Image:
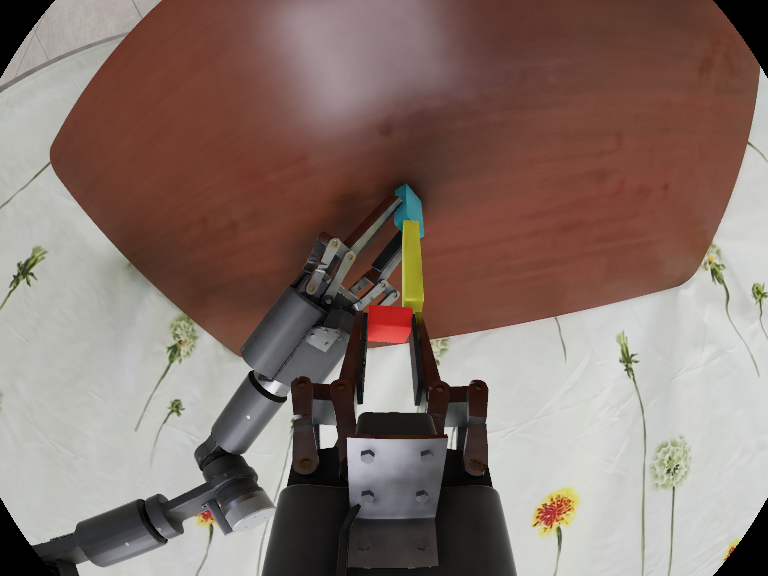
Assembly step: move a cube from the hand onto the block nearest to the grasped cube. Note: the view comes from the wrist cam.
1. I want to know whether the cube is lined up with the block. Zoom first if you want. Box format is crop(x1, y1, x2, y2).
crop(330, 250, 460, 380)
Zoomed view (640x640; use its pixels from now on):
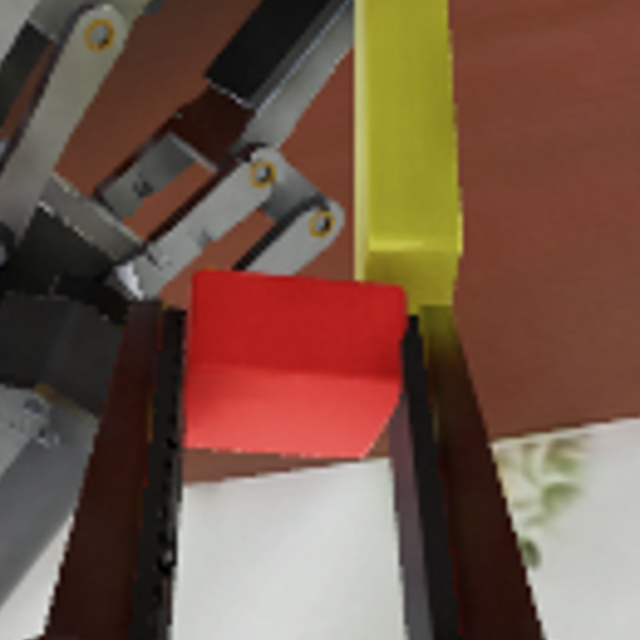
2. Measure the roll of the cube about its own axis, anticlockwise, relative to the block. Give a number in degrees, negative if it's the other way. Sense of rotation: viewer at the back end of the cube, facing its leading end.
-8
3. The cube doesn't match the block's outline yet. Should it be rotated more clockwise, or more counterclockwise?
It should be rotated more counterclockwise.
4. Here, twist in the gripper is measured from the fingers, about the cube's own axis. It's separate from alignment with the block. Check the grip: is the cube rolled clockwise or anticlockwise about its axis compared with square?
clockwise
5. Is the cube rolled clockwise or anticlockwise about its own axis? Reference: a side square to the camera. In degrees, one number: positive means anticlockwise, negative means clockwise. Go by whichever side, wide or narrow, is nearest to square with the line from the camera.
-9
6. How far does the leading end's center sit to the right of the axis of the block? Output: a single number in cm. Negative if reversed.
-1.7
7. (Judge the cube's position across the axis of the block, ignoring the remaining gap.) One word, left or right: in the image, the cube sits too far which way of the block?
left
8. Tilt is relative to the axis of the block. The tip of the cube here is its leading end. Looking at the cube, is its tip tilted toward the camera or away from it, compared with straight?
toward
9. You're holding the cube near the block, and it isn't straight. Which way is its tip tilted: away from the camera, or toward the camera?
toward
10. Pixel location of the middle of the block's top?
[405, 304]
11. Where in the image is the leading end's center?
[285, 319]
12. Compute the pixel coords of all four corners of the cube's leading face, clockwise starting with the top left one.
[192, 263], [410, 281], [365, 368], [172, 353]
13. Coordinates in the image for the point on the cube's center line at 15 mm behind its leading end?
[283, 417]
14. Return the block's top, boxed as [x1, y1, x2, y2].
[353, 243, 463, 359]
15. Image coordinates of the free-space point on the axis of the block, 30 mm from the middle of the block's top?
[411, 487]
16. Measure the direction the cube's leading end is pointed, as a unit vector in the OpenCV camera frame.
[0.02, -0.86, 0.51]
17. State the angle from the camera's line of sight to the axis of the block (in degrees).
54°
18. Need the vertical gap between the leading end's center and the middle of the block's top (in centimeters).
0.3 cm
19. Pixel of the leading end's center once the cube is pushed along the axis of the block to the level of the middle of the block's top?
[285, 303]
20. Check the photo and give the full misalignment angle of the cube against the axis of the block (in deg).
9°
